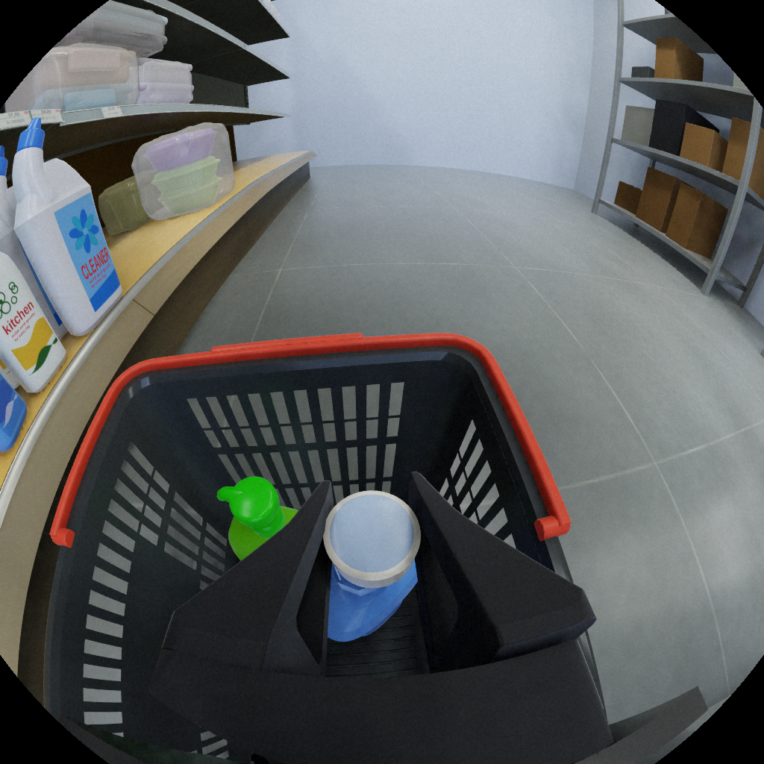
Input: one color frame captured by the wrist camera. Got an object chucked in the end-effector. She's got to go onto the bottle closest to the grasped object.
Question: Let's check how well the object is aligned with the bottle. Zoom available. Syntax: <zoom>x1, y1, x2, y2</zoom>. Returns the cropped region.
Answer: <zoom>300, 450, 460, 610</zoom>
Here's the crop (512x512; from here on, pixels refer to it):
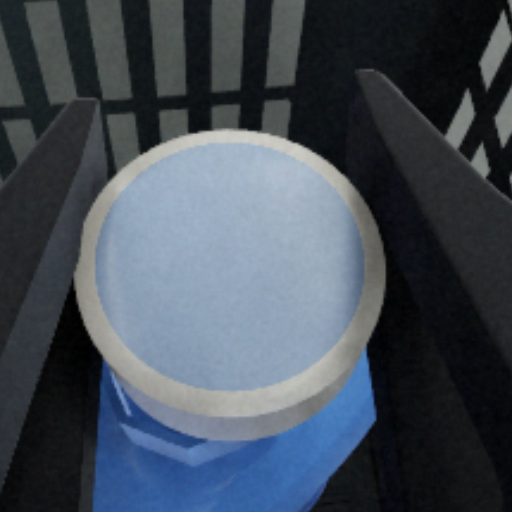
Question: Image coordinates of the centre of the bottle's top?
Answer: [186, 360]
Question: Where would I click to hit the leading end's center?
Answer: [232, 316]
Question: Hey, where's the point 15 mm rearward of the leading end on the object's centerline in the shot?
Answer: [230, 281]
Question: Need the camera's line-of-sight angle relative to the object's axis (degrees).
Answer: 14
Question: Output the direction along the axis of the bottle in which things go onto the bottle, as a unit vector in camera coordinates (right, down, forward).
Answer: [-0.01, 0.71, 0.70]
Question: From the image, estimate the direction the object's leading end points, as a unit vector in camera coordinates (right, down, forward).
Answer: [-0.01, 0.69, 0.72]
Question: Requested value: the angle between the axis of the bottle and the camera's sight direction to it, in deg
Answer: 14
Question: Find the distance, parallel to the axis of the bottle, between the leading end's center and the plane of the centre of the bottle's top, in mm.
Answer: Hard to tell when looking along the axis: roughly 16 to 31 mm. A side view would settle it.
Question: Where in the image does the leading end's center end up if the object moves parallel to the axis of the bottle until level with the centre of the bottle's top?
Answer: [235, 357]
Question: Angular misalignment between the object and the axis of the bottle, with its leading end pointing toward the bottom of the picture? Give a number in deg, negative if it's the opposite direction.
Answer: -2
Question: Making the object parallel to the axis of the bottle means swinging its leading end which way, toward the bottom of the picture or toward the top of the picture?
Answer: down
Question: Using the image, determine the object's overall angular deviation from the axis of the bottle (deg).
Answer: 2
